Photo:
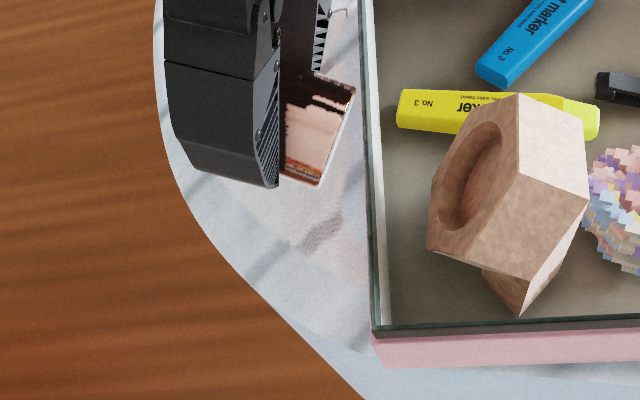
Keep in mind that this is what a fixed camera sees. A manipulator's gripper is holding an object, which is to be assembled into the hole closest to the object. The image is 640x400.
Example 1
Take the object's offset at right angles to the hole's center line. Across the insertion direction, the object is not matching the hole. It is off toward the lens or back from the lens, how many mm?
Back from the lens, 6.6 mm.
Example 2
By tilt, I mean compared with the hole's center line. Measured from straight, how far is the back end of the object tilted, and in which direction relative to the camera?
12°, away from the camera
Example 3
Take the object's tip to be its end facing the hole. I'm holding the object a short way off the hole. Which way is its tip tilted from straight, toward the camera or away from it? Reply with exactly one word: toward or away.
toward
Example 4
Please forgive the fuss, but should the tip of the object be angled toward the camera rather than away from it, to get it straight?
No
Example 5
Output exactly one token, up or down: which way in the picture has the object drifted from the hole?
down
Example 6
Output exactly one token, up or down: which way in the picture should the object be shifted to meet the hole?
up
